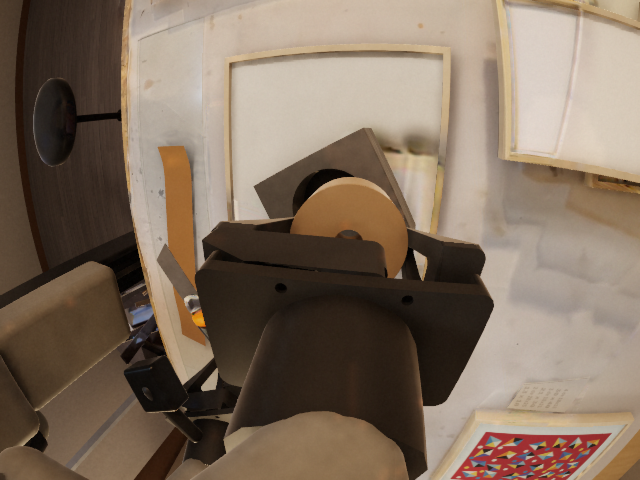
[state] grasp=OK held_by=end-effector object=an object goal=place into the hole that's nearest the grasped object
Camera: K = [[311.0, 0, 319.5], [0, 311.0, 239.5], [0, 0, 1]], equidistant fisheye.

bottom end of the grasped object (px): (349, 224)
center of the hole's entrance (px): (331, 210)
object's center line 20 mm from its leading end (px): (349, 231)
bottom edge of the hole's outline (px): (330, 249)
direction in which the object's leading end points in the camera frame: [0.11, -0.28, 0.95]
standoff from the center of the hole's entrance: 30.4 mm
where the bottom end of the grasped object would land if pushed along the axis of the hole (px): (358, 214)
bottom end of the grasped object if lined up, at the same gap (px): (320, 220)
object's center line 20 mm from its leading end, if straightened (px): (343, 233)
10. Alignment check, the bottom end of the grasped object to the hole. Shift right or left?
left
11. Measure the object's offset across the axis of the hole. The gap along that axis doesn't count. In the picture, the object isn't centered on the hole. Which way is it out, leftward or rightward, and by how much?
Rightward, 22.3 mm
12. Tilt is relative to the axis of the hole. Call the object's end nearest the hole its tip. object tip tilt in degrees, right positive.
-11.6
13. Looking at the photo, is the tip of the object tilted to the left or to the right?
To the left.
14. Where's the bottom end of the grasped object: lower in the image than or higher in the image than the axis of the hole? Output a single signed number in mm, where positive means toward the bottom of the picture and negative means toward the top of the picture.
0.8
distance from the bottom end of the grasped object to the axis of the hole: 22.4 mm
